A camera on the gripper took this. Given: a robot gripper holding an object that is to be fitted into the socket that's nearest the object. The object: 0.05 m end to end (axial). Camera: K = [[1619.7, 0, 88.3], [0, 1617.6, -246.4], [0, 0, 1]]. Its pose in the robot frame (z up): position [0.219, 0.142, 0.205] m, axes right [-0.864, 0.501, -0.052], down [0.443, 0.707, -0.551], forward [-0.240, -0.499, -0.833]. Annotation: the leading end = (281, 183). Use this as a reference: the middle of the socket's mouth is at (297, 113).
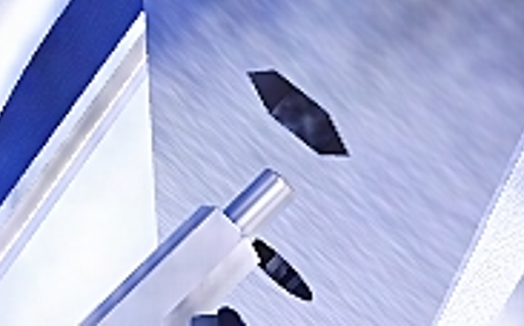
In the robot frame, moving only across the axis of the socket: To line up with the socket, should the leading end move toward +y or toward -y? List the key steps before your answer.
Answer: Move to the right ≈ -2.3 mm, along [-0.29, 0.94, -0.18]
Move away from the viewer ≈ 2.0 mm, along [0.05, -0.18, -0.98]
y: -2.3 × 0.94 + 2.0 × -0.18 = -2.5 mm
Final answer: -y
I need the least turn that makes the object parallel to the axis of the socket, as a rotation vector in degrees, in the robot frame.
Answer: [0, 1, 4]
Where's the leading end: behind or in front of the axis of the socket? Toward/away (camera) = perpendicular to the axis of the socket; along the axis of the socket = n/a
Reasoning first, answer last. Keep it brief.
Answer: Leading end at (281, 183), socket at (297, 113)
Gap along the axis ≈ 5.2 mm
Pushed straight in, it lands at (328, 129)
Its miss has a component of 9.0 px toward the viewer
Scale that way ≈ 4.42 px/mm
Offset = 9.0 / 4.42 = 2.0 mm
Final answer: In front
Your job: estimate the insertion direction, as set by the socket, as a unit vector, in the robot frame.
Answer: [-0.95, -0.30, 0.00]
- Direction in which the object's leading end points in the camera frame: [0.73, -0.58, 0.36]
